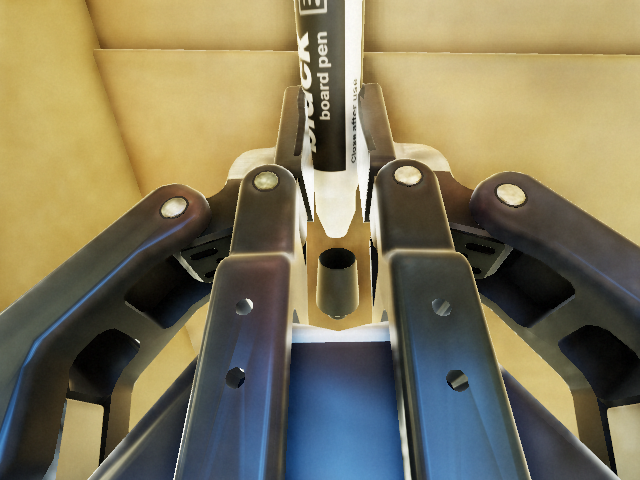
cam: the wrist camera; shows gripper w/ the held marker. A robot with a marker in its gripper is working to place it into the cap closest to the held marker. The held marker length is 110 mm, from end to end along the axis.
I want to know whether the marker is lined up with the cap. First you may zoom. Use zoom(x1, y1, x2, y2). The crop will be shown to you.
zoom(210, 110, 410, 310)
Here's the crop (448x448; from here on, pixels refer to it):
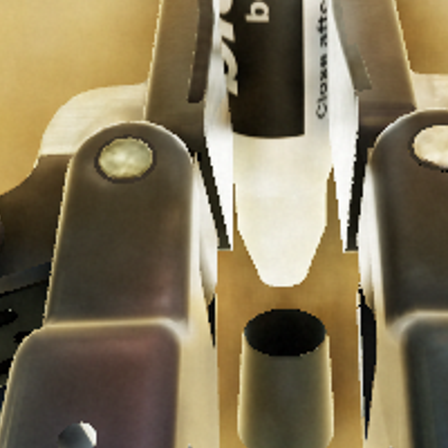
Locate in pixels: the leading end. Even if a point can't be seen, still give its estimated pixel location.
(283, 273)
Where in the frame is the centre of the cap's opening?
(285, 333)
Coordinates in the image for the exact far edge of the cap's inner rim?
(284, 310)
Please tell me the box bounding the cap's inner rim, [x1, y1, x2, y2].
[244, 310, 326, 358]
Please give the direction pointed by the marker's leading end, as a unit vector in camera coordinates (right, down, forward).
[0.06, 0.81, 0.58]
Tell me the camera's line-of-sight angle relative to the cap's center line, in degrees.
54
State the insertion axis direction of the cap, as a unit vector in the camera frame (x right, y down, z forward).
[0.04, 0.84, 0.54]
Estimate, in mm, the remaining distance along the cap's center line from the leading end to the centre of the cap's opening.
11.4 mm
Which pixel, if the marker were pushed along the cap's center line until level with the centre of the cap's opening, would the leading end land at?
(283, 326)
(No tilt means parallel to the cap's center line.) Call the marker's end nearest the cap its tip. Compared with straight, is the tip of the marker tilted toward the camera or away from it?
The tip is tilted 3° away from the camera.
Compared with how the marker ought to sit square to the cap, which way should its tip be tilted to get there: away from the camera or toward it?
Toward it
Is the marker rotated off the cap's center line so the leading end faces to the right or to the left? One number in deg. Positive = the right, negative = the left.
+1
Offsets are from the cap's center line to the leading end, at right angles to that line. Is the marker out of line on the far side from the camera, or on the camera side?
On the far side from the camera, 2.0 mm.
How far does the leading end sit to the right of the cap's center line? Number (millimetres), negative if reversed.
-0.3
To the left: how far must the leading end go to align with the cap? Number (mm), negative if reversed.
-0.3
